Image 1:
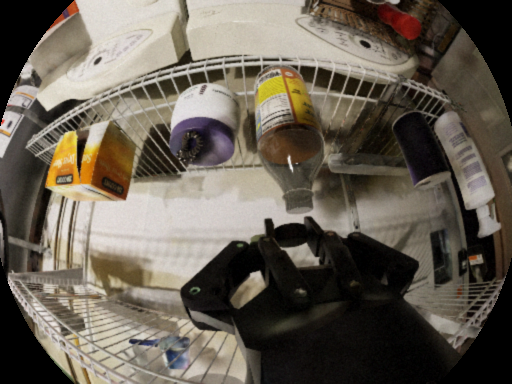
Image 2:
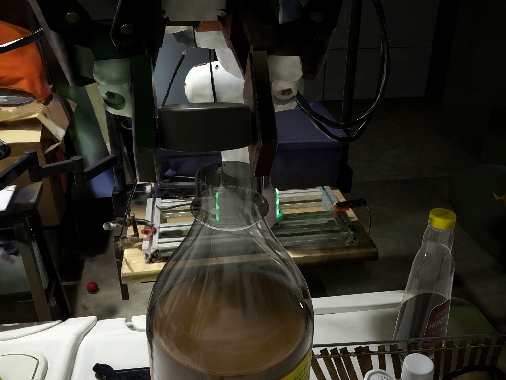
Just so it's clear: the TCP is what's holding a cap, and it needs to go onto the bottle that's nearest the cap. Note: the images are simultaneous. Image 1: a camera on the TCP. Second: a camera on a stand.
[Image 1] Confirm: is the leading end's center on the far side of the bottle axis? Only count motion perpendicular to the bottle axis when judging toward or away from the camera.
yes
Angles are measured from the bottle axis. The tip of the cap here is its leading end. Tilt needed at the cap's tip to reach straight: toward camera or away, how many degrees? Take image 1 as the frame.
Toward, 12°
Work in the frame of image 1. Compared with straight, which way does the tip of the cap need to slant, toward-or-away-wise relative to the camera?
Toward the camera
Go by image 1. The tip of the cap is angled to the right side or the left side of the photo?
It is angled to the left side.
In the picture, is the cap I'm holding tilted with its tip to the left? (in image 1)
Yes
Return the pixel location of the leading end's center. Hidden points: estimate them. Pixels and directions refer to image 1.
(289, 229)
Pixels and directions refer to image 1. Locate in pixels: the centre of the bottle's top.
(299, 211)
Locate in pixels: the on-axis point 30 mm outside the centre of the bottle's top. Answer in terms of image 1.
(302, 245)
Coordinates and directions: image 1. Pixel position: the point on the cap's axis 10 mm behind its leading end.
(291, 240)
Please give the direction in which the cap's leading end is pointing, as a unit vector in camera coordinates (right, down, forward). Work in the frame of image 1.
[-0.04, -0.83, 0.56]
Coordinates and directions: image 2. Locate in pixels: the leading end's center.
(205, 144)
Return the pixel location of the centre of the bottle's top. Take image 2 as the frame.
(229, 172)
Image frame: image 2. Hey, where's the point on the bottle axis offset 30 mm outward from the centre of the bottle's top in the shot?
(227, 90)
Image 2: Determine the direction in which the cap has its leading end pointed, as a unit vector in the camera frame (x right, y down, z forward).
[0.02, 0.97, 0.24]
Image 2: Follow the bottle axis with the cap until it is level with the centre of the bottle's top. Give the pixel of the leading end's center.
(207, 184)
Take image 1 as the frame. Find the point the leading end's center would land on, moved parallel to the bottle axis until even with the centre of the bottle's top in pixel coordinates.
(288, 214)
